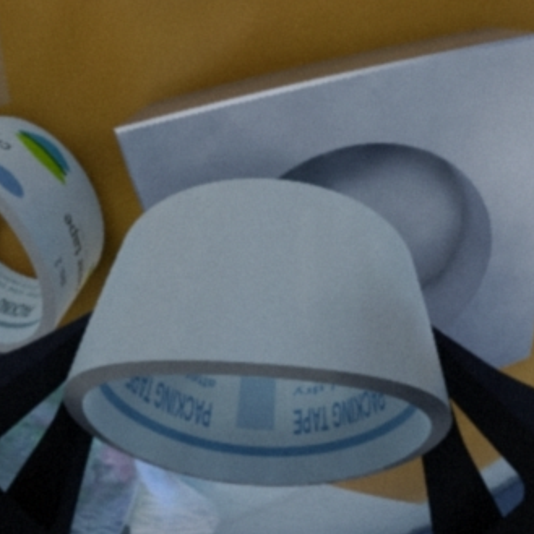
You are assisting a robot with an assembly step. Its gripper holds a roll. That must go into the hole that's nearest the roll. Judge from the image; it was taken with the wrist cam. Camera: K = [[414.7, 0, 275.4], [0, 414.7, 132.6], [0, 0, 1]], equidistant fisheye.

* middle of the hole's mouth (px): (366, 274)
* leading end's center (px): (264, 299)
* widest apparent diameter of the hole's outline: 270 px
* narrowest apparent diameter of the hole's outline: 215 px
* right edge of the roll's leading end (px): (414, 282)
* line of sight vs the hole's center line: 37 degrees
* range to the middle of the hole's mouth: 13.7 cm
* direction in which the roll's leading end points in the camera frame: [0.03, -0.48, 0.87]
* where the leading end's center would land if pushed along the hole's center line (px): (266, 270)
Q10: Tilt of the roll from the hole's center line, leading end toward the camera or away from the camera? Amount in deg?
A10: 13 degrees toward
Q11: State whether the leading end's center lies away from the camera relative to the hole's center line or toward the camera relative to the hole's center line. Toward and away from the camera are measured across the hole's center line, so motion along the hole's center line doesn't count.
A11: toward
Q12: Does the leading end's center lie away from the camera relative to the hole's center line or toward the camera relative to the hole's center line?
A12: toward
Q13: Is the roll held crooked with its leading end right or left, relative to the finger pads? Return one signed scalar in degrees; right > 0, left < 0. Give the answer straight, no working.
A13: 1
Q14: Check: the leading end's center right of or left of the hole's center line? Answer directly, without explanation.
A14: left
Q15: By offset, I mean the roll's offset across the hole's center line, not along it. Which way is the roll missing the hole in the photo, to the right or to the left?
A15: It's missing it to the left.
